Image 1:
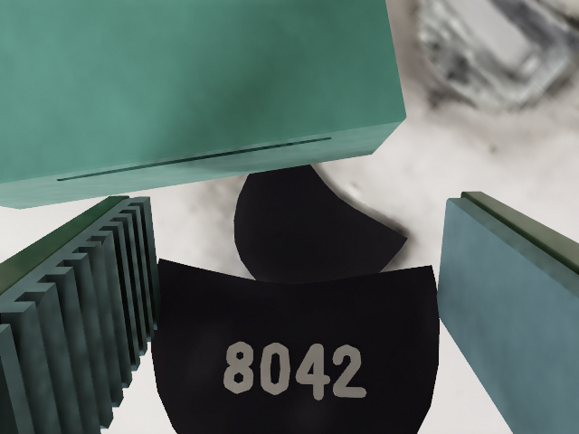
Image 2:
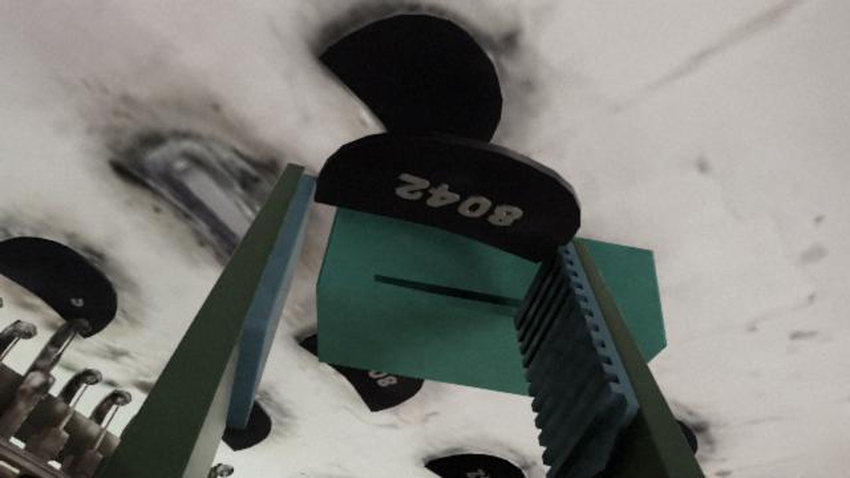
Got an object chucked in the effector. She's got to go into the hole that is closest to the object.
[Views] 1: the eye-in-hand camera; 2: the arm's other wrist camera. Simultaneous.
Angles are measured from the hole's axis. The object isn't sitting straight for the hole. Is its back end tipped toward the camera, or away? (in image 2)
Toward
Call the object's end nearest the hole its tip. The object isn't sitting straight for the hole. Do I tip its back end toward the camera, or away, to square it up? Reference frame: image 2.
Away
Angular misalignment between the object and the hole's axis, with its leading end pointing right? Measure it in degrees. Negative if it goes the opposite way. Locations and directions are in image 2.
-13.7
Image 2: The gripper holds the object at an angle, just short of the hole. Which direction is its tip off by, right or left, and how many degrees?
Left, 13.7 degrees
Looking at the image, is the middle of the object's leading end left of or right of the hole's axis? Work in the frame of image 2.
left
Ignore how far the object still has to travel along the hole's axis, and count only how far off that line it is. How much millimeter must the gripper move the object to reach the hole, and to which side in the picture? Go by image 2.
16.0 mm to the right
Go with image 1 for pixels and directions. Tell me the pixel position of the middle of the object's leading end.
(295, 260)
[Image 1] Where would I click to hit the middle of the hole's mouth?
(195, 158)
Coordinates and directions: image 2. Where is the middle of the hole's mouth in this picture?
(478, 296)
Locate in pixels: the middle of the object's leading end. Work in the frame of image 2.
(429, 233)
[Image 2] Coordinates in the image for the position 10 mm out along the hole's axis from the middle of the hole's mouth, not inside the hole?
(487, 276)
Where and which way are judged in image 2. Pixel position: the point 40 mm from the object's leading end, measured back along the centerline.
(503, 152)
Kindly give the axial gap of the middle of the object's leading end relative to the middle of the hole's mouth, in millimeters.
22.6 mm
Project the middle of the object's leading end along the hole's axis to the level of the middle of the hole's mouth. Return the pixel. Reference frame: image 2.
(416, 285)
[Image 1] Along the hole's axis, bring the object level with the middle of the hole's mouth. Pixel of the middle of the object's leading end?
(277, 146)
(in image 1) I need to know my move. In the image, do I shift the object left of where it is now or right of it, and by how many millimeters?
Left of it, 16.2 mm
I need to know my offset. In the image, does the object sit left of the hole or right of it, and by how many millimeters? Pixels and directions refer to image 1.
Right of it, 16.2 mm
